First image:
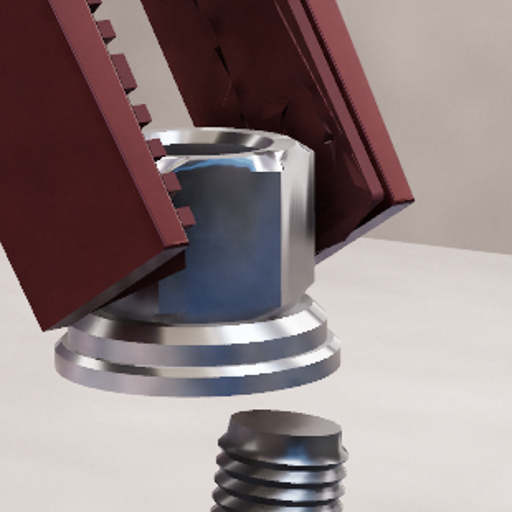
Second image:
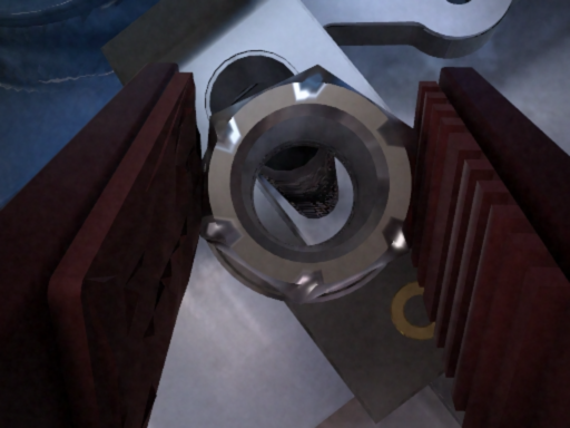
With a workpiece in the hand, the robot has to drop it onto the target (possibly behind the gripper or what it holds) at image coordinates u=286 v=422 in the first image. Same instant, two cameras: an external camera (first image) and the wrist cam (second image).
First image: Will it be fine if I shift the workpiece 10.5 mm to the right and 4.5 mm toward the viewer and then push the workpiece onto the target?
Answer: No. Tilt the workpiece's back end 7° to the right and 2° away from the viewer, pivoting on its bottom. Then make that move, and slide it straight on.
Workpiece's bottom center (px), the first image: (198, 363)
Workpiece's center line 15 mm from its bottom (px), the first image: (196, 231)
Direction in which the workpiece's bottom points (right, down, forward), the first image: [-0.01, 0.98, 0.21]
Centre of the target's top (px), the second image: (284, 132)
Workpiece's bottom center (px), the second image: (303, 195)
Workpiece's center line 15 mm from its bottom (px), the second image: (306, 189)
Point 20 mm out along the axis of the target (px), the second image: (267, 98)
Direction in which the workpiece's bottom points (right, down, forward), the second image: [0.00, 0.03, 1.00]
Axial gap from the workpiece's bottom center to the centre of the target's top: 4.7 mm
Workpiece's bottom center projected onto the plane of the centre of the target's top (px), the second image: (305, 199)
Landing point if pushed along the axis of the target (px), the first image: (194, 404)
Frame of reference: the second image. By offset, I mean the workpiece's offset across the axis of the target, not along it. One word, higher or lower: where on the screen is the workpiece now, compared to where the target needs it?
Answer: lower
